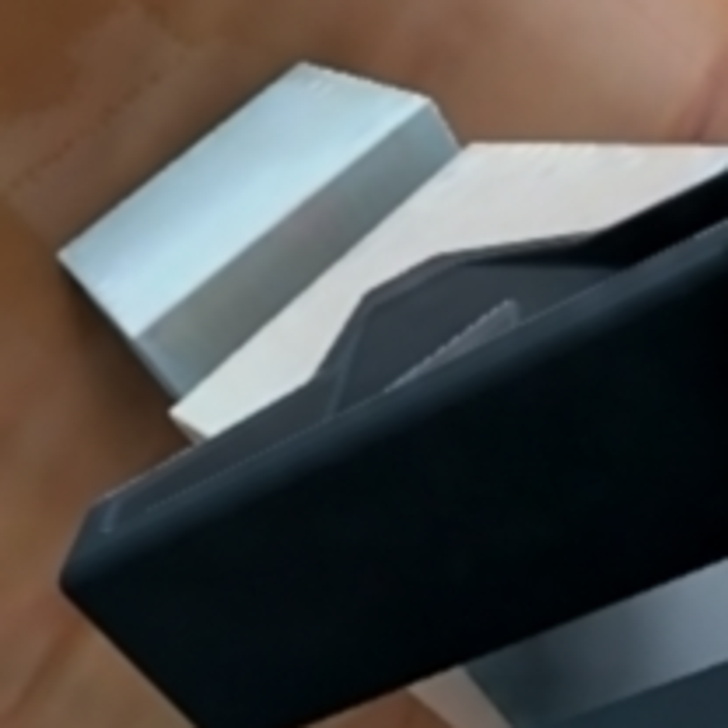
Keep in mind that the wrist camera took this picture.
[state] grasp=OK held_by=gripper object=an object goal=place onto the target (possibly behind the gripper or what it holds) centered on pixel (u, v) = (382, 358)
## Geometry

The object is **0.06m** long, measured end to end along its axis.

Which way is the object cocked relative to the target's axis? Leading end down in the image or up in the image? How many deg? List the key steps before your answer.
Leading end at [436, 425]
10 mm back along its center line: [468, 438]
If it were straight, that would be at [466, 447]
The difference has a component of 8.7 px up in the image
At about 6.49 px/mm, that's 8.7 / 6.49 = 1.3 mm
Its rear end leans asin(1.3 / 10) = 7° that way, so its leading end points down in the image
Final answer: down, 7°

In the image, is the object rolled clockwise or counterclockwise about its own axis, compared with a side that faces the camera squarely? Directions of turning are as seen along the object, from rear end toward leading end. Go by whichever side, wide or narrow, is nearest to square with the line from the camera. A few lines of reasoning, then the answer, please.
Across its leading end, its midline runs from [293, 559] to [571, 298]
Square to the camera, that would run from [363, 605] to [510, 242]
So it's rolled about 28° clockwise
Final answer: clockwise

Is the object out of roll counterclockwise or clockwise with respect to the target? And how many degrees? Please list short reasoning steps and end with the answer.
Across its leading end, its midline runs from [293, 559] to [571, 298]
Matched to the target, that would run from [292, 557] to [572, 299]
So it's rolled about 1° counterclockwise
Final answer: counterclockwise, 1°

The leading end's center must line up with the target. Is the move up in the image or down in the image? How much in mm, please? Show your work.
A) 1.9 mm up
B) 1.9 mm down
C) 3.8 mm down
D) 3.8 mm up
Leading end at [436, 425], target at [382, 358]
Gap along the axis ≈ 22.3 mm
Pushed straight on, it lands at [377, 381]
Its miss has a component of 22.2 px down in the image
Scale that way ≈ 5.84 px/mm
Offset = 22.2 / 5.84 = 3.8 mm
Final answer: D

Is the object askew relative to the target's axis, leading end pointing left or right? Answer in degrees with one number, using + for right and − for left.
-2

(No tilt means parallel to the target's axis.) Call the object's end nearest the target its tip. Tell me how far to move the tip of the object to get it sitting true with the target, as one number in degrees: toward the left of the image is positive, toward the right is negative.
-2°
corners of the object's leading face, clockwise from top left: [167, 412], [471, 141], [659, 435], [403, 687]
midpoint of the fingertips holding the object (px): [530, 451]
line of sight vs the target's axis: 29°
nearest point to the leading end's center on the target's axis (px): [441, 400]
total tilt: 8°
